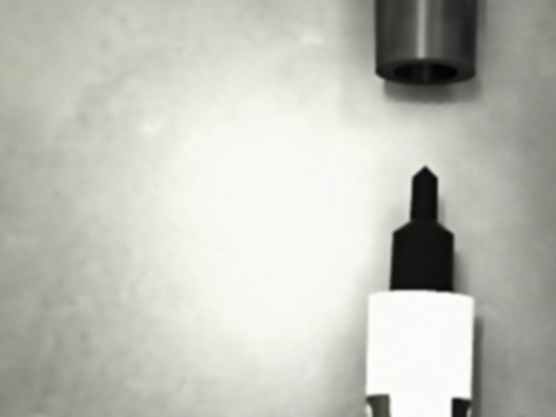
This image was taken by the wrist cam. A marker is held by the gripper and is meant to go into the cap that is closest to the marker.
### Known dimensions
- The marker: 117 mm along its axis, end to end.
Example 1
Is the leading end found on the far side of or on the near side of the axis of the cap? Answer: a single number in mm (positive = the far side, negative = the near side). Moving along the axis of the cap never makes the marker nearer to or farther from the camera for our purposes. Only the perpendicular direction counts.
-1.6
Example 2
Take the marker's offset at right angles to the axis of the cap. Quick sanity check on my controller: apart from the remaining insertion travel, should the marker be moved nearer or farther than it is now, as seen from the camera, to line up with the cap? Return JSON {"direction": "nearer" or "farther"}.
{"direction": "farther"}
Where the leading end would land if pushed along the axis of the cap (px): (426, 69)
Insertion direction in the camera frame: [0.01, -0.98, 0.19]
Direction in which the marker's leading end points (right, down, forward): [0.03, -0.97, 0.24]
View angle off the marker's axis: 76°
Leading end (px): (425, 165)
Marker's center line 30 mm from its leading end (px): (419, 358)
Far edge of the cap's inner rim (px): (425, 81)
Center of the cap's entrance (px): (425, 72)
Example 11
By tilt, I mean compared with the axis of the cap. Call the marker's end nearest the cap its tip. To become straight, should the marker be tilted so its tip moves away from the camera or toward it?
It should be tilted so its tip moves toward the camera.
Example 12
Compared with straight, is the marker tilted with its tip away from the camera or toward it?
It's tilted with its tip away from the camera.
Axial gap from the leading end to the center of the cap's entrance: 15.5 mm
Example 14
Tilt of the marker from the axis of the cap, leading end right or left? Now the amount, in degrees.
Right, 1°
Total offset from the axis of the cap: 1.6 mm
